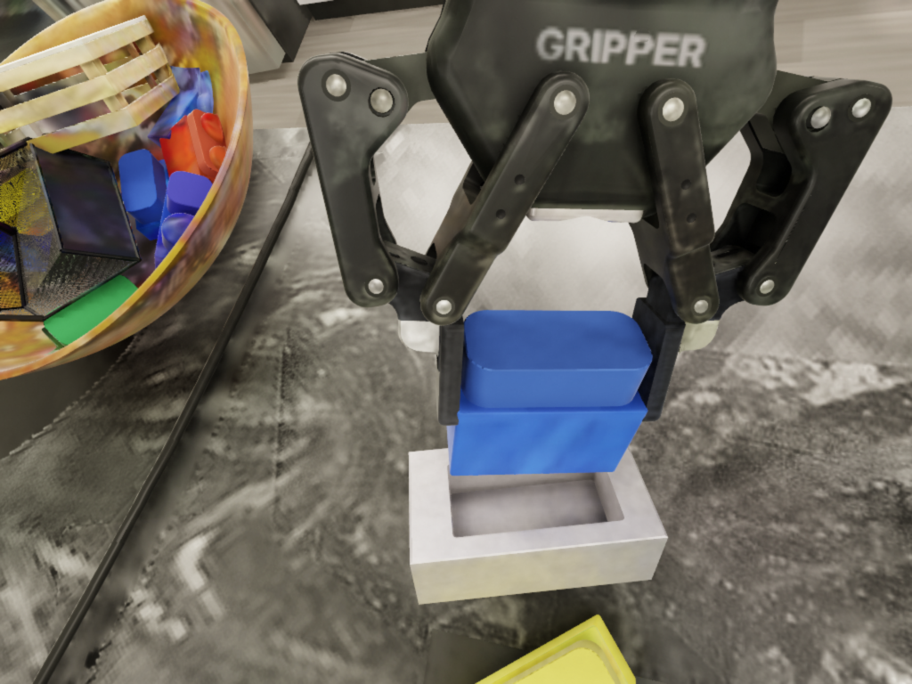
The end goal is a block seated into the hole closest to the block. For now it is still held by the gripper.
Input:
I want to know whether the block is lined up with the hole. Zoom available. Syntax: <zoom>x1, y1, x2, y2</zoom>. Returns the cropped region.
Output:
<zoom>380, 240, 700, 560</zoom>
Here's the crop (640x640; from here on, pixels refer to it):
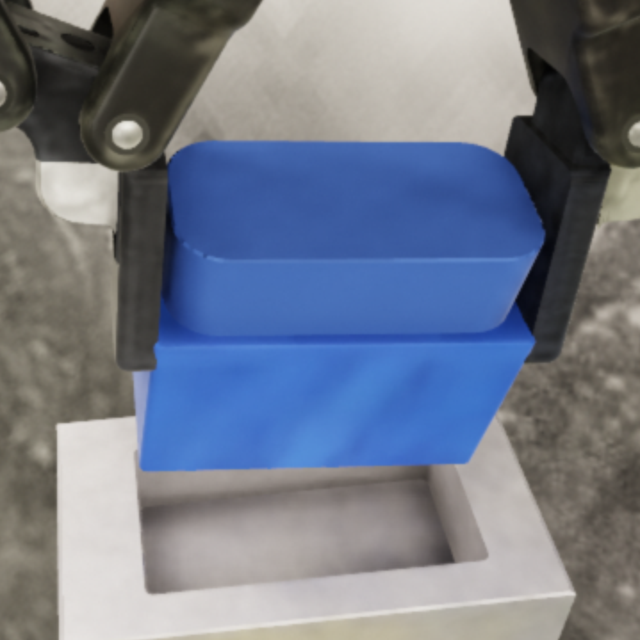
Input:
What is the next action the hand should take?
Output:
Swing the block's back end 8 deg left and 5 deg to the far side, pivoting on its leading end. Move the block 3 mm right and 11 mm to the near side. Then slide it straight in.
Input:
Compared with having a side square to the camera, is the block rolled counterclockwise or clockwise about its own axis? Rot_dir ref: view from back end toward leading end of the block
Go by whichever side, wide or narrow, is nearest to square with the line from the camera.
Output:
counterclockwise
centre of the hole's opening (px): x=301, y=501
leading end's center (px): x=294, y=397
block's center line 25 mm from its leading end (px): x=317, y=318
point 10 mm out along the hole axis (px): x=303, y=470
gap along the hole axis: 19 mm
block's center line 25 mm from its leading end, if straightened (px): x=299, y=307
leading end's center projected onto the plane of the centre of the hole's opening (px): x=291, y=455
